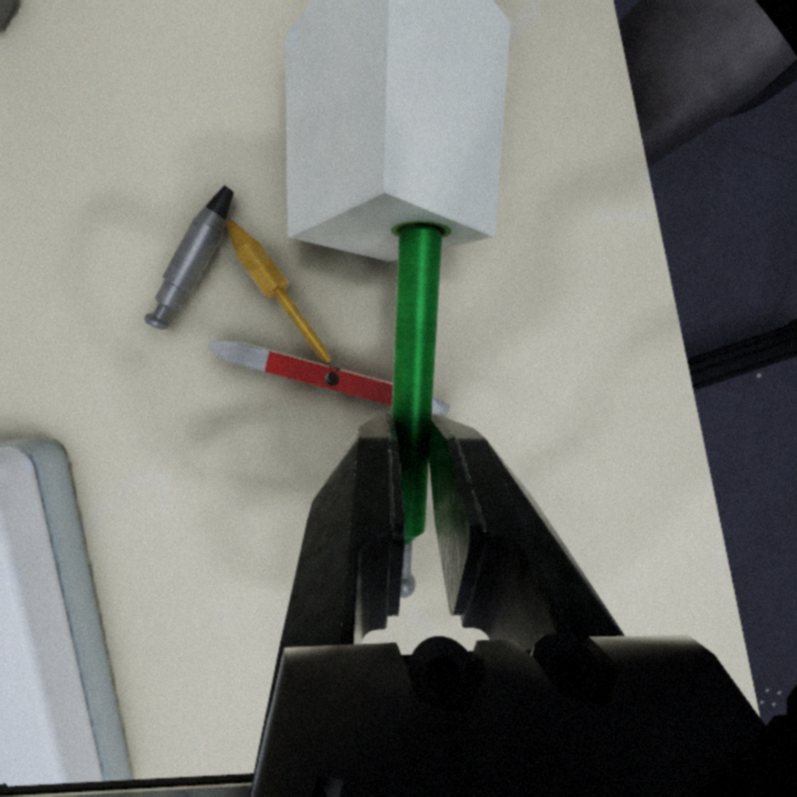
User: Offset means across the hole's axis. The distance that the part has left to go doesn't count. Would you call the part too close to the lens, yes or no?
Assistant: Yes
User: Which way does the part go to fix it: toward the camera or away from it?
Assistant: Away from the camera, 2.6 mm.
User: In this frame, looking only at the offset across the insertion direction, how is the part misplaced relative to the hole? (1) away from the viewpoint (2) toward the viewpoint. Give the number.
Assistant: 2
